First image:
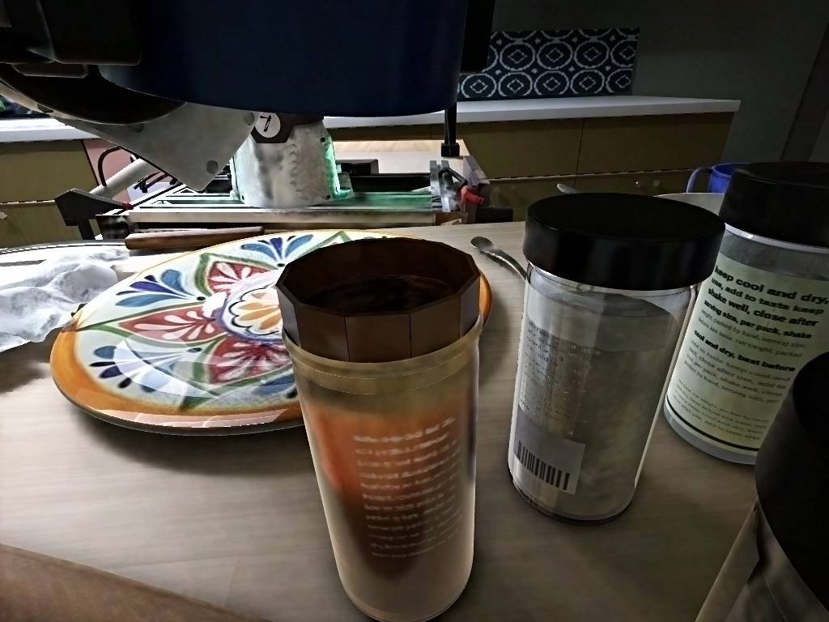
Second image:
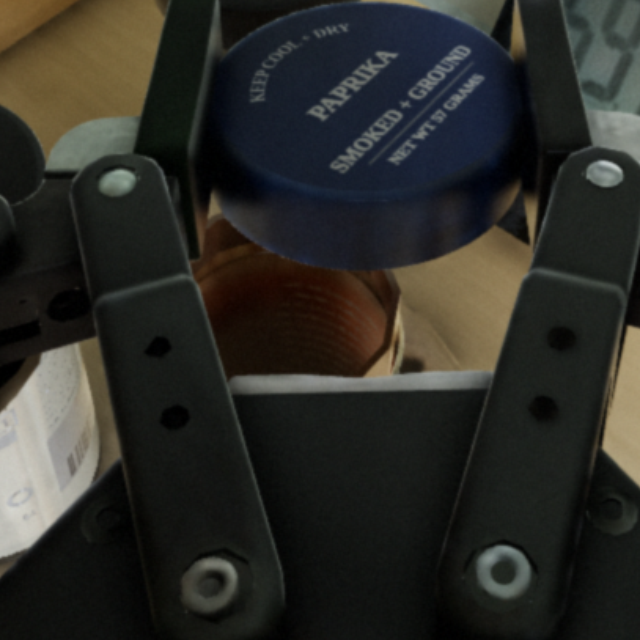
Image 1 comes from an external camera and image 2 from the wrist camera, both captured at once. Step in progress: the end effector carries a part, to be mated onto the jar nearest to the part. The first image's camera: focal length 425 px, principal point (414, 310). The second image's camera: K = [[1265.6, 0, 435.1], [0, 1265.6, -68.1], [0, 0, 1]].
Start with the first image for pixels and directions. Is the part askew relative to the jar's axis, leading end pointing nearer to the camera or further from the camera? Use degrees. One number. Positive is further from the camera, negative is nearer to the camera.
7

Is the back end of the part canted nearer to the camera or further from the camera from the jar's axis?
Nearer

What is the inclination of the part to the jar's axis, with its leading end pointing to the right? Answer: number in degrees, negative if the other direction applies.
-7

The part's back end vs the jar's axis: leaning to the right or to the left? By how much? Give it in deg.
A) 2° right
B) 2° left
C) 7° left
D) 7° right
D

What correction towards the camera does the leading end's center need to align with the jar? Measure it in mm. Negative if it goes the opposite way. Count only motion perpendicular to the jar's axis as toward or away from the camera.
-10

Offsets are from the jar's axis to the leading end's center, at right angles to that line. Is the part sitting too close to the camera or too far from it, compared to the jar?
Too close
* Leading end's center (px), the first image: (295, 82)
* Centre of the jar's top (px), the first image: (379, 269)
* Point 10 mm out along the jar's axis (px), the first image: (375, 224)
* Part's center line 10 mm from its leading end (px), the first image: (291, 2)
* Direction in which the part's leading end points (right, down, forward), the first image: [-0.10, 0.82, 0.56]
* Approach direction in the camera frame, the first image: [0.03, 0.88, 0.47]
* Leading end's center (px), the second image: (366, 155)
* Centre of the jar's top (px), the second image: (276, 299)
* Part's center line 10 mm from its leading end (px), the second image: (366, 105)
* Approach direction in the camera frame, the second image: [-0.05, 0.76, 0.65]
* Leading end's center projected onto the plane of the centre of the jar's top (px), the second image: (362, 288)
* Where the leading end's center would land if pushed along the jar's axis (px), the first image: (325, 294)

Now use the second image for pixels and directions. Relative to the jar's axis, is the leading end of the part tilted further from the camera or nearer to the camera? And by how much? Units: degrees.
10° nearer

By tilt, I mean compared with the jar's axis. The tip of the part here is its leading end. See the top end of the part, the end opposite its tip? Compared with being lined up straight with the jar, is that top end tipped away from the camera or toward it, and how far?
Away from the camera, 10 degrees.
